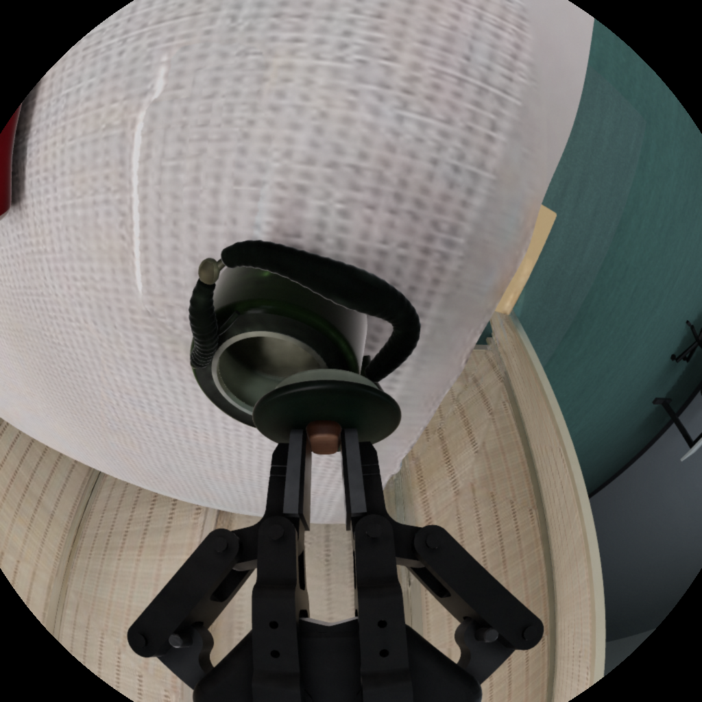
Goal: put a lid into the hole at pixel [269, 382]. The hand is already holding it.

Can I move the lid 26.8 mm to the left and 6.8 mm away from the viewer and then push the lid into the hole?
No. Tilt the lid's rear end 4 degrees to the left and 11 degrees toward the viewer, pivoting on its leading end. Then make that move, and push it straight in.

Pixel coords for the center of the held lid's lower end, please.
(326, 399)

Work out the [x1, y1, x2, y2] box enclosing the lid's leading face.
[272, 367, 380, 423]

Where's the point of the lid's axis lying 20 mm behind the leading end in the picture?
(327, 442)

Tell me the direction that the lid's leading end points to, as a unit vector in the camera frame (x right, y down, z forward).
[-0.05, -0.76, 0.65]

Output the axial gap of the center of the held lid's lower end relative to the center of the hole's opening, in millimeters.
11.5 mm

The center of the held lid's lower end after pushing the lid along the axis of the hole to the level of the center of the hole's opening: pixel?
(327, 381)

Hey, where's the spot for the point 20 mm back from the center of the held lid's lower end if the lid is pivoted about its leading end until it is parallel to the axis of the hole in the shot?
(325, 437)
